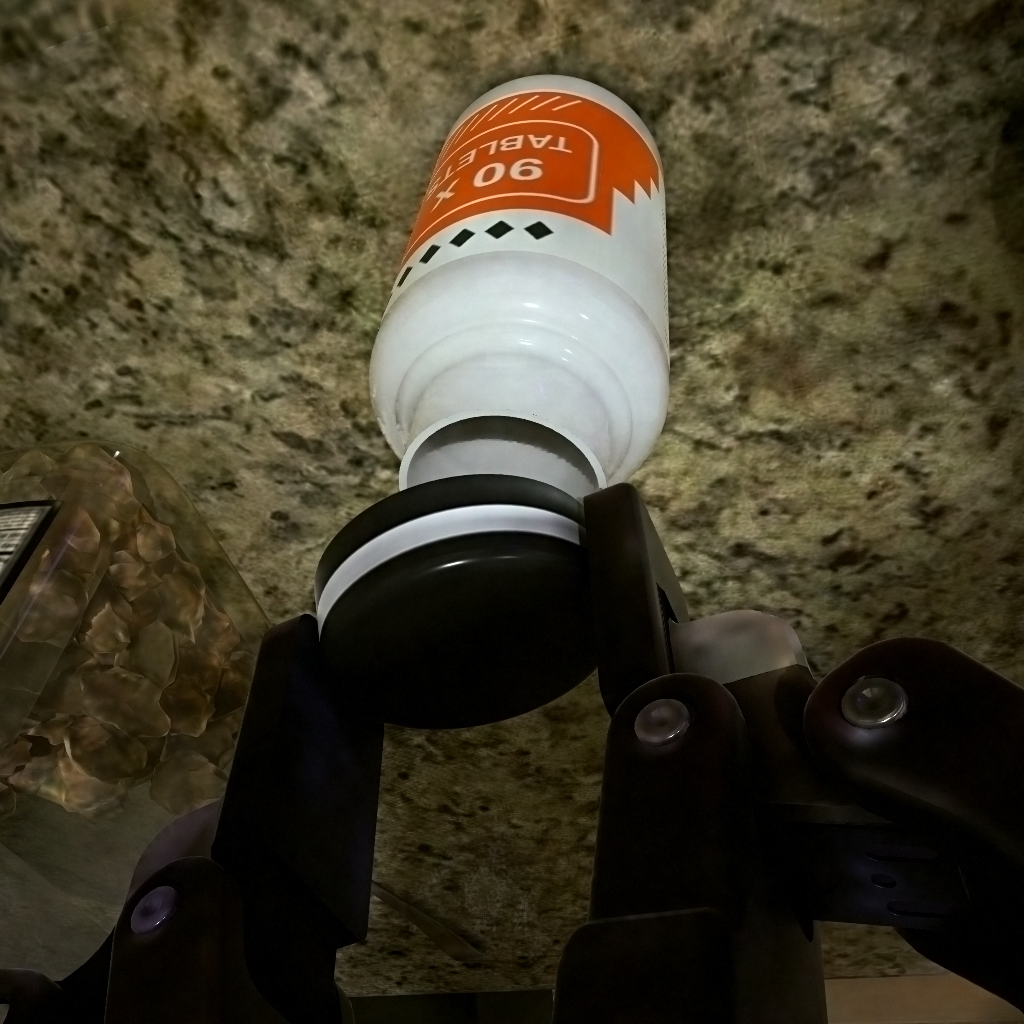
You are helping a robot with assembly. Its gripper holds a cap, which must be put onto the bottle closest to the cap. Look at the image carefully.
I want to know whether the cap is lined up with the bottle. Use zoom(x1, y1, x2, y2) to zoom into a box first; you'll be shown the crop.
zoom(200, 300, 720, 820)
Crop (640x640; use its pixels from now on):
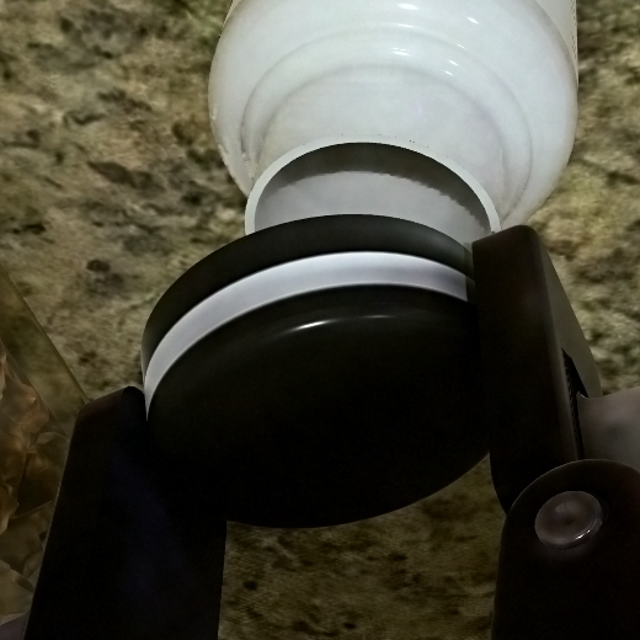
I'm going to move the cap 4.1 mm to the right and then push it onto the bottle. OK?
Not yet. Tilt the cap's back end 18° to the left and 4° toward the viewer, pivoting on its leading end. Then make that move, and slide it straight on.
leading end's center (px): (320, 334)
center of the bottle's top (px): (372, 237)
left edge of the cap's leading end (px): (140, 348)
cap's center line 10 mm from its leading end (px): (335, 406)
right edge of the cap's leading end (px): (488, 320)
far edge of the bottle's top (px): (356, 325)
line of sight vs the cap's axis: 53°
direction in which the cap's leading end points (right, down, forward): [-0.20, -0.75, 0.64]
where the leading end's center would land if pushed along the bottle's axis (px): (337, 238)
